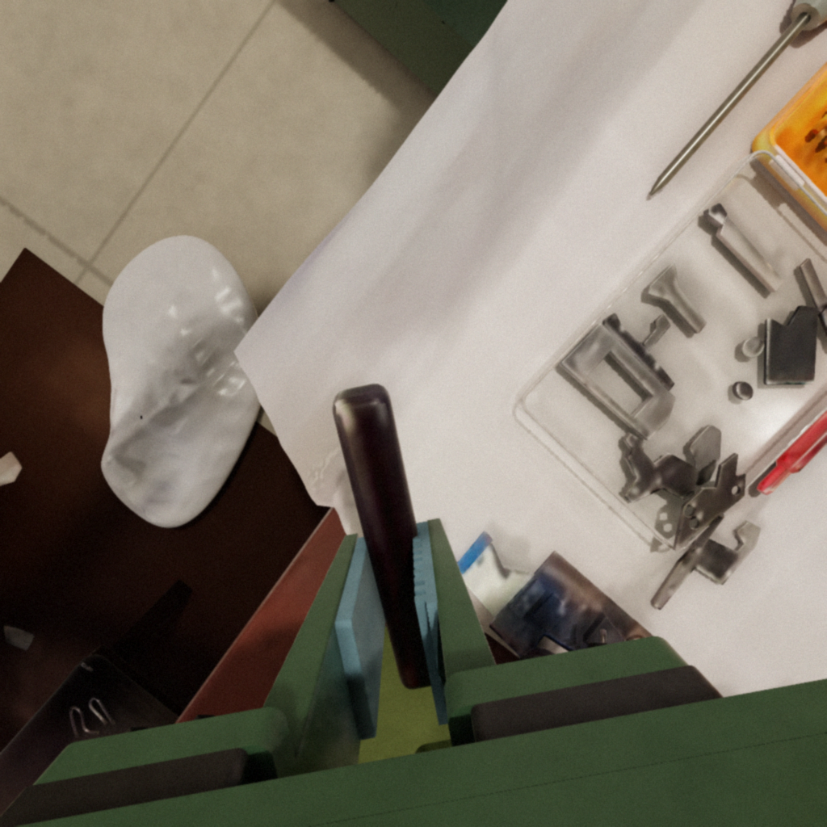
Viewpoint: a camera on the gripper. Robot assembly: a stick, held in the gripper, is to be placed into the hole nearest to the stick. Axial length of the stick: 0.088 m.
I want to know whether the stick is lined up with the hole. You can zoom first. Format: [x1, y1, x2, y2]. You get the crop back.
[270, 457, 640, 827]
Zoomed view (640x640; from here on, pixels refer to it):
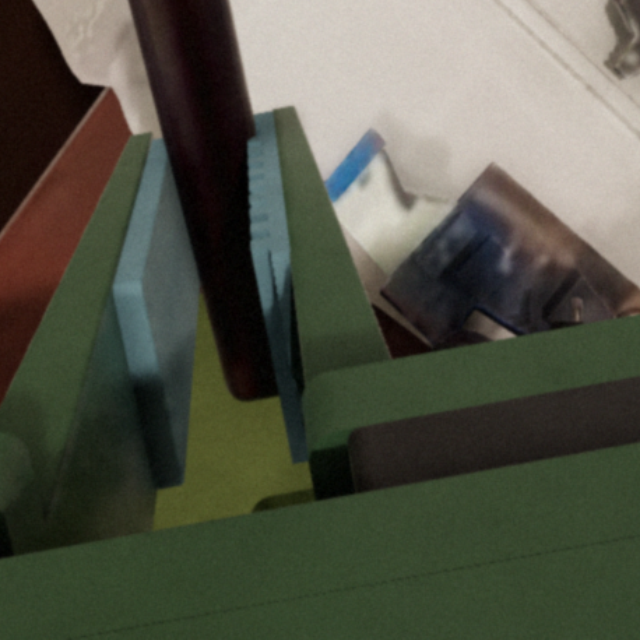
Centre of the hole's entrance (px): (294, 518)
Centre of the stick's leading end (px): (267, 381)
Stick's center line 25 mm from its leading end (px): (239, 264)
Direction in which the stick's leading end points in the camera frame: [0.17, 0.91, 0.38]
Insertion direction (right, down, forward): [0.19, 0.97, 0.12]
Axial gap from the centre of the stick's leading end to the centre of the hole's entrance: 0.0175 m
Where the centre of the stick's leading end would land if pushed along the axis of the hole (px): (286, 479)
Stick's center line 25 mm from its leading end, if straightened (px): (237, 238)
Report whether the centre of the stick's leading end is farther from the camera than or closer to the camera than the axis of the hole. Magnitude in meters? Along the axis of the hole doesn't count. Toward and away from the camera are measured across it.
0.0089 m farther
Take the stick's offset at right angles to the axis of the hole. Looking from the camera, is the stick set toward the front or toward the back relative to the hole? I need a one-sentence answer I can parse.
It is set toward the back.
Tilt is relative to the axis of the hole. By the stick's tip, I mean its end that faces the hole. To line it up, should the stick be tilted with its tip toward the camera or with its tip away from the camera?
Tilt it 15.7° with its tip toward the camera.
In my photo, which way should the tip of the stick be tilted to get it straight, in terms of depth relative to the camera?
Toward the camera
